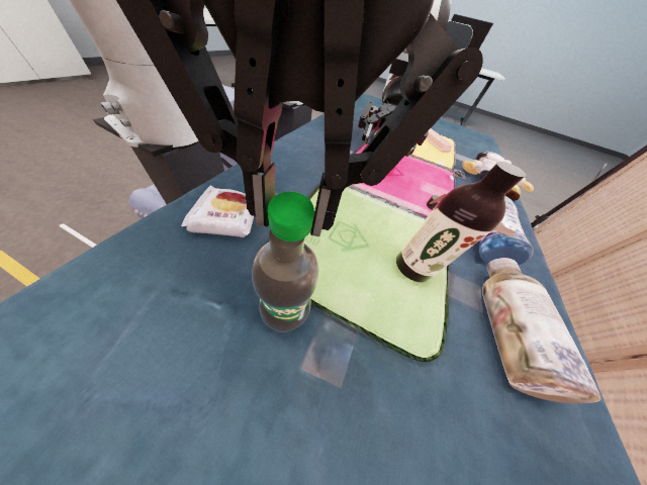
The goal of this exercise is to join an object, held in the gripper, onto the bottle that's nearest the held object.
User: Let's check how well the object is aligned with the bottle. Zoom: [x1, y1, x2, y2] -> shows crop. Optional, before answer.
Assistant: [250, 170, 360, 280]
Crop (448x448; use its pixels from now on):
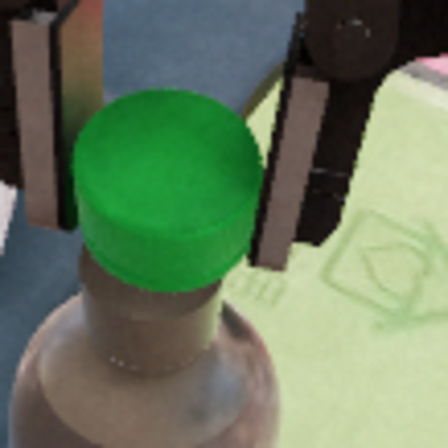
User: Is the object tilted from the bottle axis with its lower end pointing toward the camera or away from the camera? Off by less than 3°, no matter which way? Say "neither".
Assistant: away
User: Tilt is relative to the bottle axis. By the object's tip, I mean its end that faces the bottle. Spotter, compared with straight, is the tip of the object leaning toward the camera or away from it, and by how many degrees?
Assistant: Away from the camera, 11°
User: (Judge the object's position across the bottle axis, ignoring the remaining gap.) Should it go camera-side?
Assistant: Yes.
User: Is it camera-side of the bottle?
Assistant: No.
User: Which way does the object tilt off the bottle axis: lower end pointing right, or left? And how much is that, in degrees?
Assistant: right, 2°
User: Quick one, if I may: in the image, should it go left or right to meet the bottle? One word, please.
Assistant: left
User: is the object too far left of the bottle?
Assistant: no
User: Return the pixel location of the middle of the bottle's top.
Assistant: (153, 262)
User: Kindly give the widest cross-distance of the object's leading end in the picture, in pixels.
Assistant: 176 px
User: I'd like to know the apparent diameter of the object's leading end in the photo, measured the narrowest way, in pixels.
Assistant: 146 px
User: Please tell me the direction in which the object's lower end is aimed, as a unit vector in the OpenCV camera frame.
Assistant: [-0.14, 0.46, 0.88]
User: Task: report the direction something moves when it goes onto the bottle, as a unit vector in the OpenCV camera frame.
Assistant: [-0.16, 0.62, 0.77]
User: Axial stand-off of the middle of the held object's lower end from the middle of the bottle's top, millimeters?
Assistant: 7 mm
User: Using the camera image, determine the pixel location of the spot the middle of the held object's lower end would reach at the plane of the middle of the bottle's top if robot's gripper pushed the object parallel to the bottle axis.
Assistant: (168, 243)
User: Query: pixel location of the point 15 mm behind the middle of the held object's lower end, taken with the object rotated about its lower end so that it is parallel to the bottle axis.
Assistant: (173, 152)
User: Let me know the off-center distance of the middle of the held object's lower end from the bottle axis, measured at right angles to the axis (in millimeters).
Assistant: 5 mm
